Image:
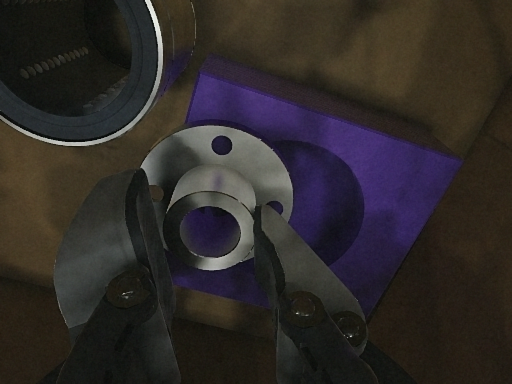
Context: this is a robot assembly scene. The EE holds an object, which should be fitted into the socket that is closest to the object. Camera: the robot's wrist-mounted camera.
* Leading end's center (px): (215, 193)
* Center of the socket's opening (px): (284, 215)
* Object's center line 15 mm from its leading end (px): (212, 214)
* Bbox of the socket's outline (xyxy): [204, 140, 364, 279]
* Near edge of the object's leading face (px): (212, 118)
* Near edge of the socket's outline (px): (287, 140)
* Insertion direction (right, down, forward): [-0.01, -0.45, 0.89]
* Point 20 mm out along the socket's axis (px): (289, 246)
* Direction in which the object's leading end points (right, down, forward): [-0.02, -0.45, 0.89]
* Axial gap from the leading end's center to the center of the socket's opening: 1.2 mm
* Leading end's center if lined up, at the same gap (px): (284, 217)
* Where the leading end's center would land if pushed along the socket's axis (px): (216, 191)
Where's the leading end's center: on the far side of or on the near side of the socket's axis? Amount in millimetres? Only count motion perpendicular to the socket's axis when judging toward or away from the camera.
Near side, 10.1 mm
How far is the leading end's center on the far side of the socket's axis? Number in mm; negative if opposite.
-10.1
